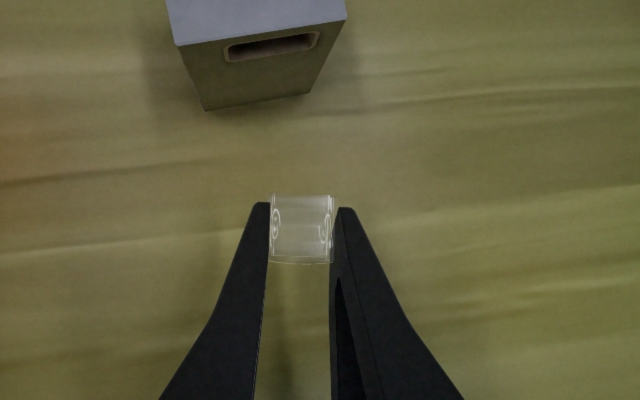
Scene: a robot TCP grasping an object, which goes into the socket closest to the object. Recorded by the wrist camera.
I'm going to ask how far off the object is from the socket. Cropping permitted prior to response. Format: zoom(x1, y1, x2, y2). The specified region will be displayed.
zoom(10, 0, 380, 370)
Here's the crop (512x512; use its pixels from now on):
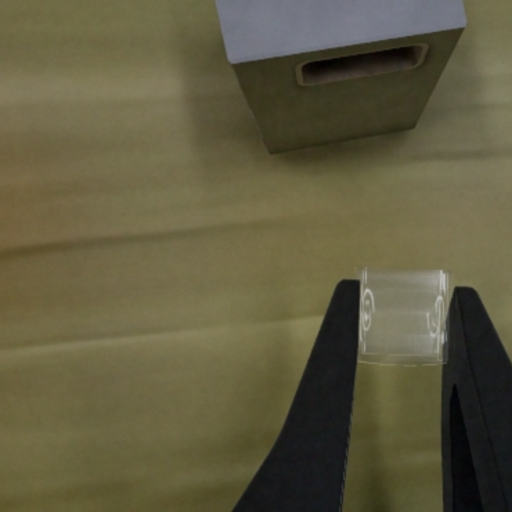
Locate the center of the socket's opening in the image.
(361, 65)
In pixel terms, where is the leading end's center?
(403, 271)
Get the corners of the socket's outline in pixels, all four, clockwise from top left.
(300, 63), (424, 43), (416, 66), (303, 85)
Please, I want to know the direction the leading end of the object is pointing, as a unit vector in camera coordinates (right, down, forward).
[0.02, -0.99, 0.17]
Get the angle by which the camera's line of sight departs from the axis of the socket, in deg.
72°
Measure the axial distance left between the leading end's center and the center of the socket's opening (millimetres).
35.8 mm
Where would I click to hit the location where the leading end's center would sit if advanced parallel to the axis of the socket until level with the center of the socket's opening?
(359, 67)
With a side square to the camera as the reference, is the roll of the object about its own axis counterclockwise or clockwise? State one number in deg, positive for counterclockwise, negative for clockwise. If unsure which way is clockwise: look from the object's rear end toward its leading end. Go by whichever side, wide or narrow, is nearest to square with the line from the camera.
-5
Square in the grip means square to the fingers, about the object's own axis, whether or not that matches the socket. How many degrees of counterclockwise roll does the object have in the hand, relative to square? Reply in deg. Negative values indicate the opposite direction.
0
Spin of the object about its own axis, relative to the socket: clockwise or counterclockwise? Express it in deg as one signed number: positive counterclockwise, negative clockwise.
1
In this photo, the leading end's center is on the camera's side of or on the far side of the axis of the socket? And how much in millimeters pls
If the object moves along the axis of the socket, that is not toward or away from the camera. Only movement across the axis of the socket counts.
Far side, 0.8 mm
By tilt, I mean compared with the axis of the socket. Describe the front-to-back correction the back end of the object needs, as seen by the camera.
Leaning away from the camera
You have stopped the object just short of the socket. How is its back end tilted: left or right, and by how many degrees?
Left, 14°
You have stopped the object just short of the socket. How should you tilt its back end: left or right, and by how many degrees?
Right, 14°
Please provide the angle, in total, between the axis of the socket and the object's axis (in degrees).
17°
